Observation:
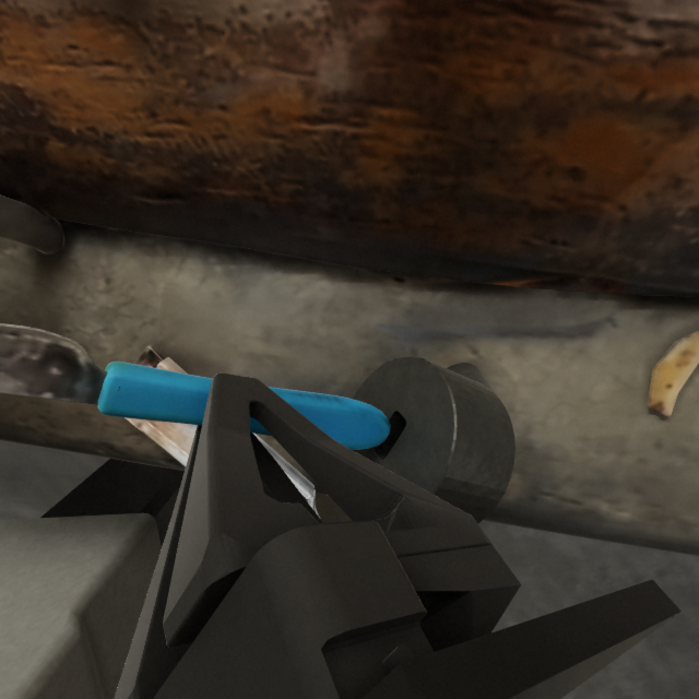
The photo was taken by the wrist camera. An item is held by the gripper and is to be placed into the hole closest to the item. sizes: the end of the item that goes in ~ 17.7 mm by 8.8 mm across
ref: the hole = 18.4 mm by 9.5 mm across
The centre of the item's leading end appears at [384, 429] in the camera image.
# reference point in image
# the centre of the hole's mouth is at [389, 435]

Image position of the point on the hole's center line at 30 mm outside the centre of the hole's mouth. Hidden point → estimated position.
[327, 416]
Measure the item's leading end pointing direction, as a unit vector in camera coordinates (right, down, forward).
[0.78, 0.21, 0.60]
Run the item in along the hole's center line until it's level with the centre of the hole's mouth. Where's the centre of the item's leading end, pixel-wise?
[387, 430]
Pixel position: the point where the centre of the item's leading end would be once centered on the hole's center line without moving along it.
[386, 434]
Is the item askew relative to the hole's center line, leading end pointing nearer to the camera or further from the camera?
further
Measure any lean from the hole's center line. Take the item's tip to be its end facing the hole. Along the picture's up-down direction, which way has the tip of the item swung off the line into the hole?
Upward
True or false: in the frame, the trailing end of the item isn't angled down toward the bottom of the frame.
False
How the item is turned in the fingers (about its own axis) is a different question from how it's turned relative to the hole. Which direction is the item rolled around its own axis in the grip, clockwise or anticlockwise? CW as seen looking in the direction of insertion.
anticlockwise
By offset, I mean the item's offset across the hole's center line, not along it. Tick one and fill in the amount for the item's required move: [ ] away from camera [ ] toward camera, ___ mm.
Toward camera, 1.7 mm
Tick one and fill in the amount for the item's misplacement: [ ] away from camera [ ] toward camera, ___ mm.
Away from camera, 1.7 mm
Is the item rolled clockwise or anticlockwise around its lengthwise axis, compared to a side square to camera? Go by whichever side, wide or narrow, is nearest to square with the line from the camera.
clockwise
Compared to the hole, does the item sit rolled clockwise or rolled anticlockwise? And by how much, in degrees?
1 degree anticlockwise
